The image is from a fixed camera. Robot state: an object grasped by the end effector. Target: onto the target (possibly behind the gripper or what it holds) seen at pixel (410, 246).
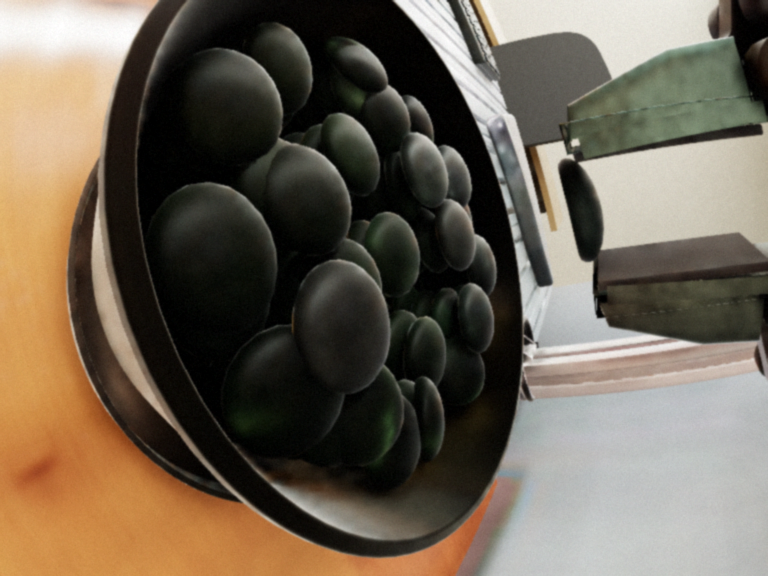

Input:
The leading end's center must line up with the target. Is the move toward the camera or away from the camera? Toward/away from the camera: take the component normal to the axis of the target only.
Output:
Away
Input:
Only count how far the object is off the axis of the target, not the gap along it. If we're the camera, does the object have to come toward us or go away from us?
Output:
away from us
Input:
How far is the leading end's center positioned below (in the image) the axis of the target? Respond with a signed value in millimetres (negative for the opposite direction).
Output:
0
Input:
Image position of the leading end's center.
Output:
(569, 211)
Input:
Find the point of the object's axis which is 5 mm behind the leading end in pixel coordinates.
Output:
(592, 206)
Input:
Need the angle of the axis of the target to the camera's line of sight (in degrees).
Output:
63°
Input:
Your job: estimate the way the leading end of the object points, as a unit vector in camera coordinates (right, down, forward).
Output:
[-0.83, 0.17, 0.54]
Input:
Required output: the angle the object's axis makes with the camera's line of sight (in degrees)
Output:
89°
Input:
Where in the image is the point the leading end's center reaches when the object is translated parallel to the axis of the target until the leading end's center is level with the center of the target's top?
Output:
(407, 248)
